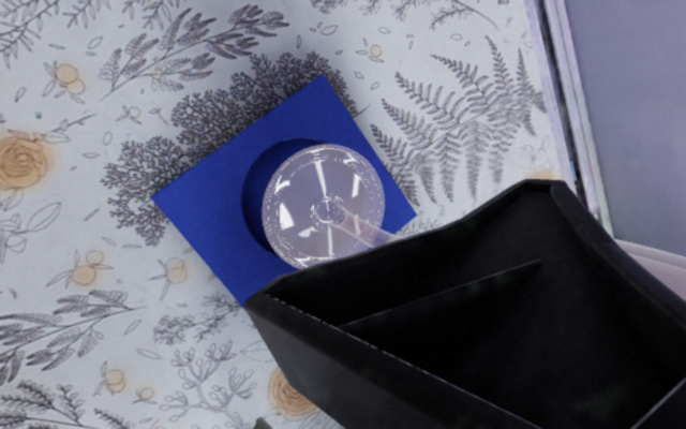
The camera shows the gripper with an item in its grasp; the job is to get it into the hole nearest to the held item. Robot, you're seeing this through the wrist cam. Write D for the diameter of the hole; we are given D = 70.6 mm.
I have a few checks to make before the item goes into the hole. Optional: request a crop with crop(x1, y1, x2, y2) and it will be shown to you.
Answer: crop(150, 20, 440, 310)
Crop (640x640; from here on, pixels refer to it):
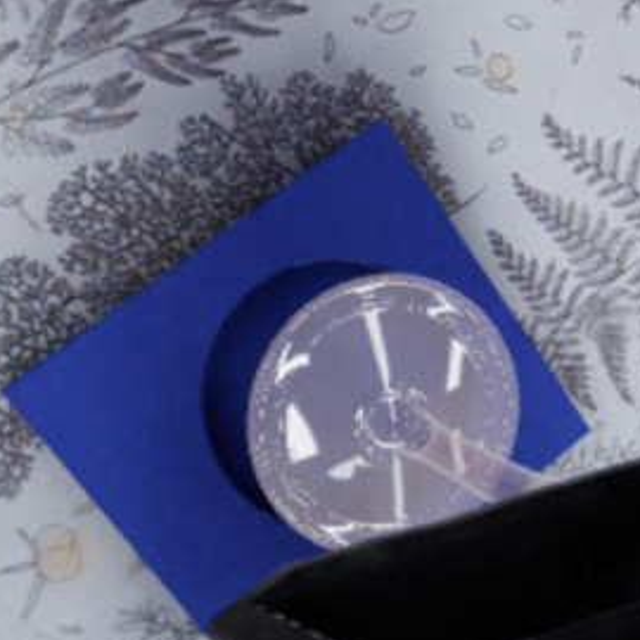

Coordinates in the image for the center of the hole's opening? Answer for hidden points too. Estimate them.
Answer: (343, 397)

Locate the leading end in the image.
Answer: (387, 417)

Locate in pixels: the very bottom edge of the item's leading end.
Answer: (380, 553)

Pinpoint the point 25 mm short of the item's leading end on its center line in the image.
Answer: (427, 440)

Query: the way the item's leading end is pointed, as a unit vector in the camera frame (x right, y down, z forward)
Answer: [-0.39, -0.22, 0.90]

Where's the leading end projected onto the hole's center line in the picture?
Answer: (356, 400)

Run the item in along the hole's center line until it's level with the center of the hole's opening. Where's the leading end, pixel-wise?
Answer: (372, 413)

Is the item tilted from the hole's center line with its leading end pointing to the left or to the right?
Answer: Left

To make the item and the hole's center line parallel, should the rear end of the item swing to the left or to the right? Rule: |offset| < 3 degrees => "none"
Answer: Left

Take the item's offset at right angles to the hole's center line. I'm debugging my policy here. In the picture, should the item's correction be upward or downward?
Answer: Upward

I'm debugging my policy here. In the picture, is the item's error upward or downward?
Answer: Downward

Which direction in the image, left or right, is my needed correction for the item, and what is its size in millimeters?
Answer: Left, 7.6 mm

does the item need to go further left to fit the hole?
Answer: yes

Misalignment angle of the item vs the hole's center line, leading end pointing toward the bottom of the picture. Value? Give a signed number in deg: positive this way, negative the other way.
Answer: -8

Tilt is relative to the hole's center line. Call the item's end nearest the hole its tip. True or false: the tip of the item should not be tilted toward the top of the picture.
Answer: True
